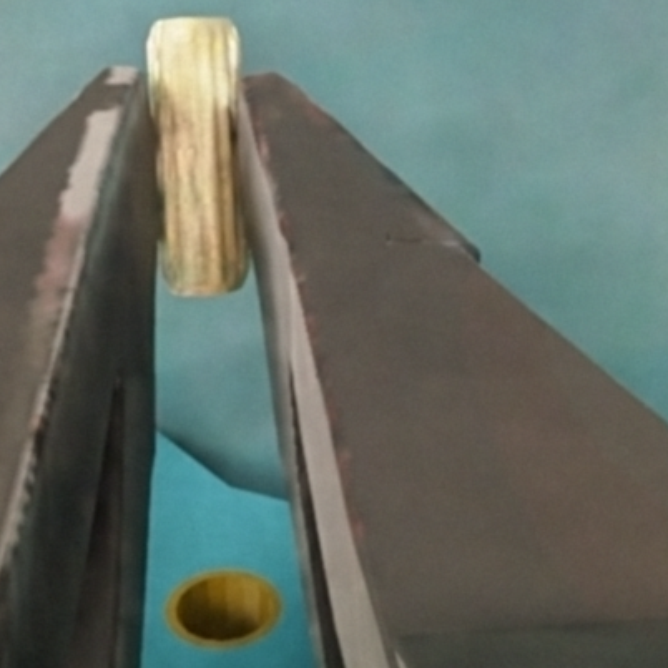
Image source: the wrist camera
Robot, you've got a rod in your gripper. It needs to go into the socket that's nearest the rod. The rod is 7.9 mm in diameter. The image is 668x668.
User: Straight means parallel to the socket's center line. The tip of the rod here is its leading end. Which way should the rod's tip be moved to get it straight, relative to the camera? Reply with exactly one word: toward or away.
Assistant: away
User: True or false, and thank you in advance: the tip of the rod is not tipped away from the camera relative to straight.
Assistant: True
